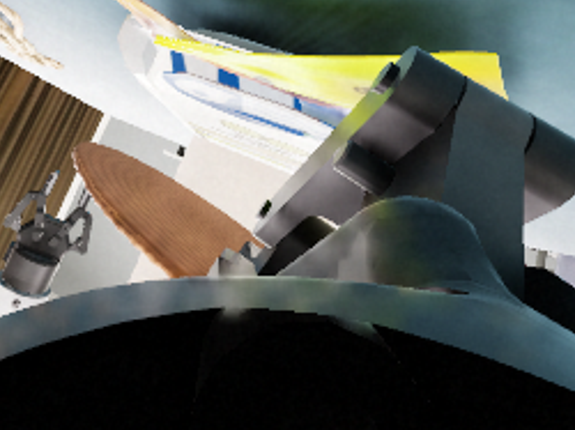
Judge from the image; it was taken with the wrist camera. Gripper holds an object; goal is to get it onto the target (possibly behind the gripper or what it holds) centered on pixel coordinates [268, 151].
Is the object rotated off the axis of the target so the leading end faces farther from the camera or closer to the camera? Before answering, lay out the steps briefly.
If it were straight, the object would be seen about 96° from end-on
It's seen about 99° from end-on
Its tail end leans 99 - 96 = 3° farther from the camera, so its leading end points closer to the camera
Final answer: Closer

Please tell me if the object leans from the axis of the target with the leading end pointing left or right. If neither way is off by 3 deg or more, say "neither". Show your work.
Leading end at (231, 244)
10 mm back along its center line: (219, 264)
If it were straight, that would be at (223, 266)
The difference has a component of 5.0 px left
At about 2.35 px/mm, that's 5.0 / 2.35 = 2.1 mm
Its tail end leans asin(2.1 / 10) = 12° that way, so its leading end points right
Final answer: Right

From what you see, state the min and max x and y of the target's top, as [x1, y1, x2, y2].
[116, 63, 468, 196]

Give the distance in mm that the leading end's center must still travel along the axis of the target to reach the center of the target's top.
44.2 mm

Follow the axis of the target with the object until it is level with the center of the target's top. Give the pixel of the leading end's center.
(266, 149)

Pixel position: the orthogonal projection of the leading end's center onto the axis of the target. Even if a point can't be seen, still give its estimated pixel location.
(235, 244)
